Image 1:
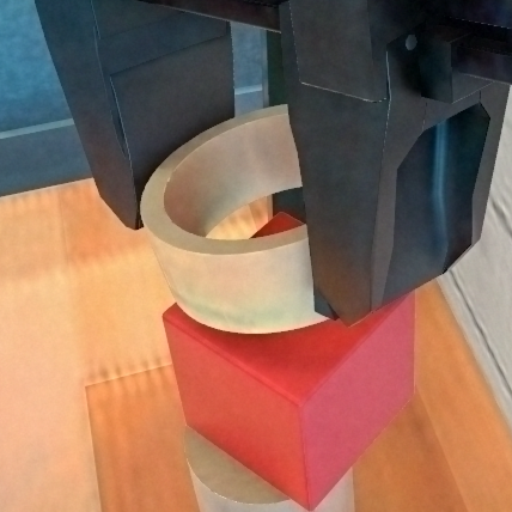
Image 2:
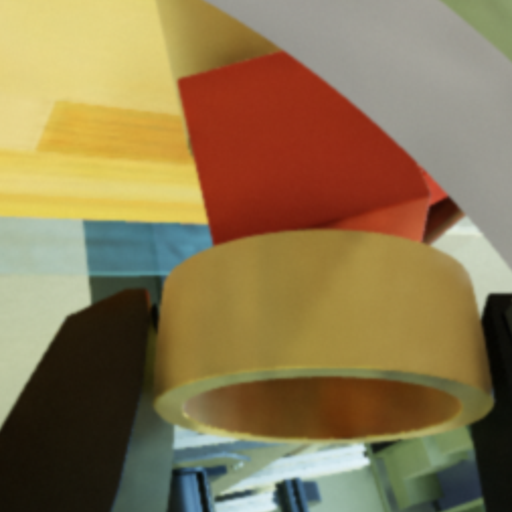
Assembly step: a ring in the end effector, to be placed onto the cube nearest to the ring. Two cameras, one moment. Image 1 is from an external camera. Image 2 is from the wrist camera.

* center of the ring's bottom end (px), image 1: (293, 246)
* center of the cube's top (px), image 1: (289, 298)
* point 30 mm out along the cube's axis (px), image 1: (274, 159)
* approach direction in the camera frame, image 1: [0.00, 0.73, 0.68]
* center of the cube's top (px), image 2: (328, 267)
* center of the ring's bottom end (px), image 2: (314, 296)
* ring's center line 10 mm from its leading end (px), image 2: (318, 372)
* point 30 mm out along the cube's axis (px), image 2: (402, 494)
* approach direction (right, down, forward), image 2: [-0.23, -0.79, 0.57]
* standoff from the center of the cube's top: 5.5 mm
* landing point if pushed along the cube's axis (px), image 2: (303, 259)
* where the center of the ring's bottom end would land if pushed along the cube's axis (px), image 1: (295, 268)
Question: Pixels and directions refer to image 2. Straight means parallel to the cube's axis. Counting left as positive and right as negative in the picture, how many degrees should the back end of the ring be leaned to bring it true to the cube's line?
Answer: -14°
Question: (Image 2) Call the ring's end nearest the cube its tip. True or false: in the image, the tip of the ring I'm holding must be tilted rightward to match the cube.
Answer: False
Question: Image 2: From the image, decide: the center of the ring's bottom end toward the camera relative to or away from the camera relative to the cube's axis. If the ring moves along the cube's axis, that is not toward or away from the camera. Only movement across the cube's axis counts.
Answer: toward
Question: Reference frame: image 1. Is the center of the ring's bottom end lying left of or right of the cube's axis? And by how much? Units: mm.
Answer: right, 1.4 mm
